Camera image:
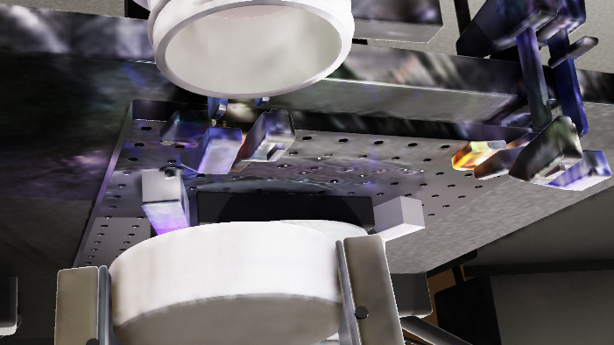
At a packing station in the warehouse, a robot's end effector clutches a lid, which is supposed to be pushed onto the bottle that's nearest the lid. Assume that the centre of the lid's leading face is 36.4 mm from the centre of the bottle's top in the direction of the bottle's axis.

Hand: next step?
Tilt the lid's back end 6° away from the viewer, pivoting on its leading end. Move the lid 8.0 mm to the right and 7.6 mm toward the viewer. Then push it straight on.
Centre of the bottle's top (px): [254, 55]
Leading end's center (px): [228, 268]
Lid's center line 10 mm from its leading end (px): [232, 325]
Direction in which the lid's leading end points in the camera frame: [-0.12, -0.89, 0.43]
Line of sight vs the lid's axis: 70°
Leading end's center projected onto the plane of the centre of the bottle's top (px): [212, 79]
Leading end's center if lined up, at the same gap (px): [275, 252]
